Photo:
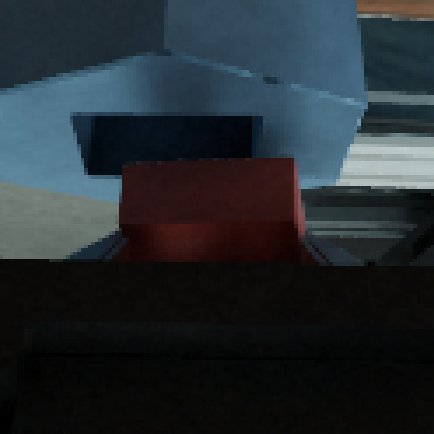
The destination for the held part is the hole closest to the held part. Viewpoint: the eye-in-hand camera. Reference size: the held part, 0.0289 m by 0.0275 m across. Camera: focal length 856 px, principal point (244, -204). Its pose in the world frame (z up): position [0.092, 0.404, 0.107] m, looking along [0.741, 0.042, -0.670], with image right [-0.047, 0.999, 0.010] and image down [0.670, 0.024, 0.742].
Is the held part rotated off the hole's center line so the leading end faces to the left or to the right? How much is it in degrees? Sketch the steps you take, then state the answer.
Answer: Leading end at (218, 188)
10 mm back along its center line: (217, 249)
If it were straight, that would be at (218, 250)
The difference has a component of 1.1 px to the left
At about 5.89 px/mm, that's 1.1 / 5.89 = 0.2 mm
Its tail end leans asin(0.2 / 10) = 1° that way, so its leading end points to the right
Answer: Right, 1 degree

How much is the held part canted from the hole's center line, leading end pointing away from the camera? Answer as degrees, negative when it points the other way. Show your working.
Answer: If it were straight, the held part would be seen about 73° from end-on
It's seen about 70° from end-on
Its tail end leans 73 - 70 = 3° nearer to the camera, so its leading end points further from the camera
Answer: 3

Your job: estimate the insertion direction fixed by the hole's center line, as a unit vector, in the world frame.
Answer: [0.00, 0.00, -1.00]

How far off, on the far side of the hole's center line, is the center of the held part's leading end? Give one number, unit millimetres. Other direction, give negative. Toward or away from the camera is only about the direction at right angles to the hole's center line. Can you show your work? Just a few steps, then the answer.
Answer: Leading end at (218, 188), hole at (168, 147)
Gap along the axis ≈ 4.9 mm
Pushed straight in, it lands at (218, 160)
Its miss has a component of 12.4 px further from the camera
Scale that way ≈ 2.01 px/mm
Offset = 12.4 / 2.01 = 6.2 mm
Answer: 6.2

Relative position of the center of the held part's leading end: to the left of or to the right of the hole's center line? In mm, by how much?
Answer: Right, 9.0 mm

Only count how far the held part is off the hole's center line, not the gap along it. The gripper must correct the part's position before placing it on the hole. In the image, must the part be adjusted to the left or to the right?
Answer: To the left

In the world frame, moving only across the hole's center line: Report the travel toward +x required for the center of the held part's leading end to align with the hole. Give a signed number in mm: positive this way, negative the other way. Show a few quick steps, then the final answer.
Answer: Move to the right ≈ -9.0 mm, along [0.01, 1.00, 0.00]
Move further from the camera ≈ -6.2 mm, along [1.00, -0.01, 0.00]
x: -9.0 × 0.01 + -6.2 × 1.0 = -6.3 mm
Answer: -6.3

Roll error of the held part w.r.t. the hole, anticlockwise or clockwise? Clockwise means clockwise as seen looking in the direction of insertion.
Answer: Anticlockwise

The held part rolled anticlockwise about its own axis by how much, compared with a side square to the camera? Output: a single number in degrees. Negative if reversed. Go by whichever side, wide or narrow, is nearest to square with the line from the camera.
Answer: 8

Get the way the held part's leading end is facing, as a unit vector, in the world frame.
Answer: [0.05, 0.02, -1.00]

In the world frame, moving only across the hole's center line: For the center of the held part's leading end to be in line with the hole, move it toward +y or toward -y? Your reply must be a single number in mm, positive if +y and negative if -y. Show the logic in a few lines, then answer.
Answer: Move to the right ≈ -9.0 mm, along [0.01, 1.00, 0.00]
Move further from the camera ≈ -6.2 mm, along [1.00, -0.01, 0.00]
y: -9.0 × 1.0 + -6.2 × -0.01 = -8.9 mm
Answer: -8.9

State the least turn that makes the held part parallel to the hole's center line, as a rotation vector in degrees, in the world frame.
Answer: [-1, 3, 0]

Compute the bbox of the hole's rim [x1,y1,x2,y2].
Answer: [69, 113, 263, 177]
